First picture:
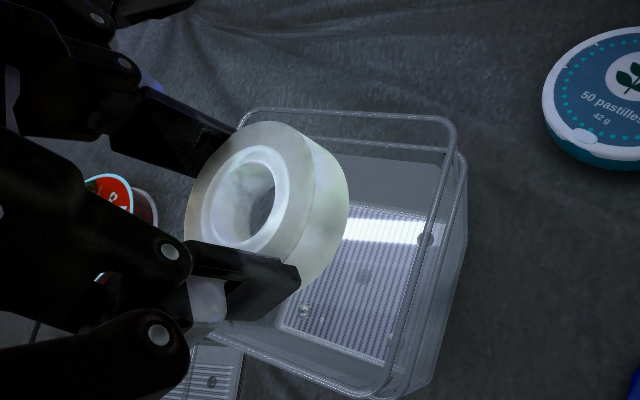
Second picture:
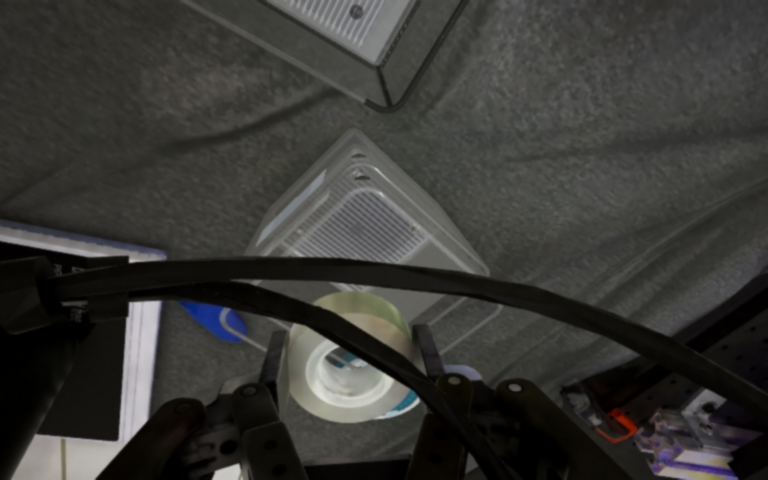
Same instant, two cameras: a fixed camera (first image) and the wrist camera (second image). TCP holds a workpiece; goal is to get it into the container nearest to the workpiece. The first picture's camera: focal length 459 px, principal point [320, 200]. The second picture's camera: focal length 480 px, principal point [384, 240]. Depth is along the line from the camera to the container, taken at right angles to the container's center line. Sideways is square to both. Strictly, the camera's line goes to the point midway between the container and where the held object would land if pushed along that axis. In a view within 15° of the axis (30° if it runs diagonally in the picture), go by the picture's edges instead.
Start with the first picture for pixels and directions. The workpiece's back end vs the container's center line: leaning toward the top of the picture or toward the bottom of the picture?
down
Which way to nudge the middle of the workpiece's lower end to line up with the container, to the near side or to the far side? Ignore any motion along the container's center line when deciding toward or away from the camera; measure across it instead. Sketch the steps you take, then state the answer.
The first picture: leading end at [281, 217], container at [297, 221]
The second picture: leading end at [350, 345], container at [365, 313]
Let g be the gap along the axis, d the offset away from the first picture's camera, and s the offset downward in the first picture
s ≈ 2.3 mm
In the first picture it looks 4.9 mm out along the axis: 0.6 g + 0.8 d - 0.01 s = 4.9
In the second picture it looks 12.7 mm out along the axis: 0.68 g - 0.23 d - 0.69 s = 12.7
Solving: g = 18.4 mm, d = -7.7 mm
Answer: far side
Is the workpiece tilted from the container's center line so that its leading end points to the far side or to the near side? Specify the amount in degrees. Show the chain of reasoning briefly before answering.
Leading end at [281, 217]
10 mm back along its center line: [261, 208]
If it were straight, that would be at [266, 205]
The difference has a component of 1.6 px to the far side
At about 2.38 px/mm, that's 1.6 / 2.38 = 0.7 mm
Its back end leans asin(0.7 / 10) = 4° that way, so its leading end points to the near side
Answer: 4° to the near side
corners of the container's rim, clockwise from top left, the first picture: [248, 108], [455, 120], [374, 399], [157, 310]
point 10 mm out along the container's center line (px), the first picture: [284, 210]
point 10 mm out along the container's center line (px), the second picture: [367, 328]
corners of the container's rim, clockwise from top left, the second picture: [217, 322], [365, 184], [505, 306], [365, 405]
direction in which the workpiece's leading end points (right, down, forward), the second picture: [-0.09, -0.38, 0.92]
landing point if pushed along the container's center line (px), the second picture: [348, 316]
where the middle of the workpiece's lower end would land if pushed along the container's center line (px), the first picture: [305, 236]
